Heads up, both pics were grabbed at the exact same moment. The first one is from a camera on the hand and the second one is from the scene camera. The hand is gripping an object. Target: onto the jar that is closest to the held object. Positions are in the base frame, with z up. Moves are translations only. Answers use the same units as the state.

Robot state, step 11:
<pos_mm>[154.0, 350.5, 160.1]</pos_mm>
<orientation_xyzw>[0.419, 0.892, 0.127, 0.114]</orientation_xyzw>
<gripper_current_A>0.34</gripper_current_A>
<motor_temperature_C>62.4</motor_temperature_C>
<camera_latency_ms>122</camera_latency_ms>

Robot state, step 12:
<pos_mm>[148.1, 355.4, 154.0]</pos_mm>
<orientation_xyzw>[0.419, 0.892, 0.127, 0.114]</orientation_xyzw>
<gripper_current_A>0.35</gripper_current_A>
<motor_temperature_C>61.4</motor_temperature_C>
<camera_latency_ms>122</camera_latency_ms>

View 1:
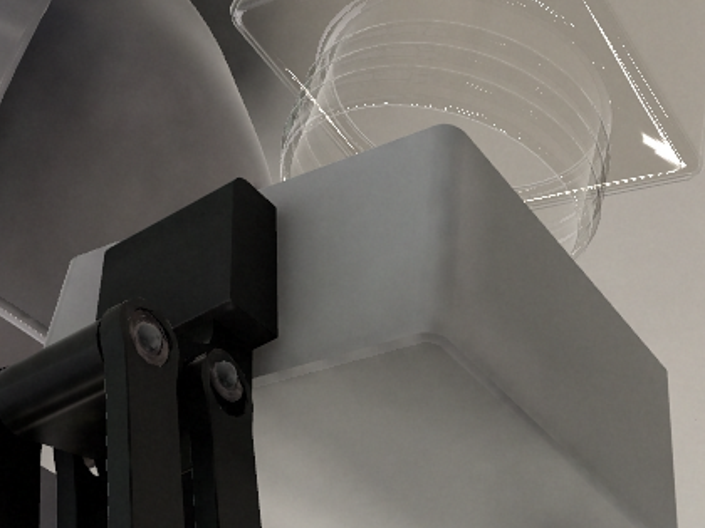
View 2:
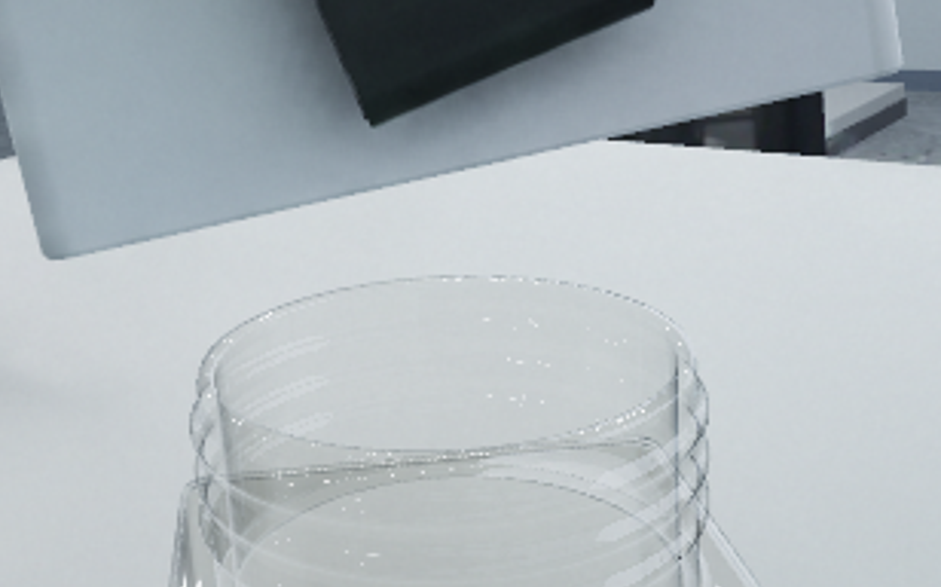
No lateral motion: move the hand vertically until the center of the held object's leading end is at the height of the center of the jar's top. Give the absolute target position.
[148.1, 355.4, 132.0]

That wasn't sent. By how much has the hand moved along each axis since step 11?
[-5.9, 4.9, -6.1]
